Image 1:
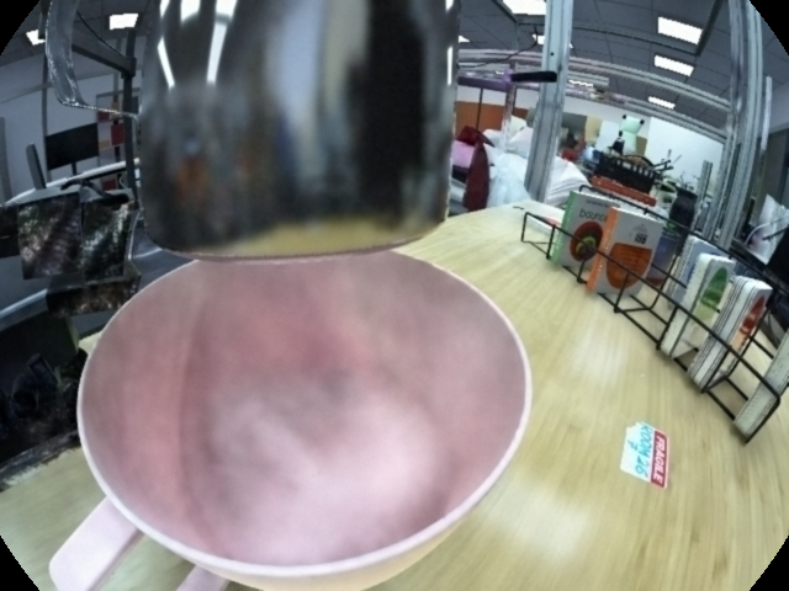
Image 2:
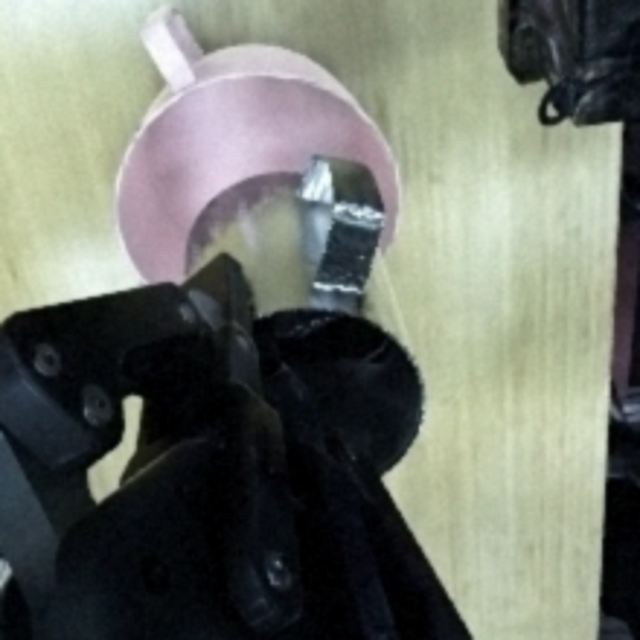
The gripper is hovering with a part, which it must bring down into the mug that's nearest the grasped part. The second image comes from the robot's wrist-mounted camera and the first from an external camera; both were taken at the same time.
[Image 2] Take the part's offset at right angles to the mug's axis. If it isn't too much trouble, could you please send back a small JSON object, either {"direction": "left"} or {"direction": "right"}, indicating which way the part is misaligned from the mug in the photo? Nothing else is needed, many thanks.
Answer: {"direction": "right"}
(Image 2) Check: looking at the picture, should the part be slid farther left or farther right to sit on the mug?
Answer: Farther left
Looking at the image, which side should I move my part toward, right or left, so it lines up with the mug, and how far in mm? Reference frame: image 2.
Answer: Left, 7.0 mm
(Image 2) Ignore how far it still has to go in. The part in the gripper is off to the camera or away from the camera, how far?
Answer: Away from the camera, 6.7 mm.
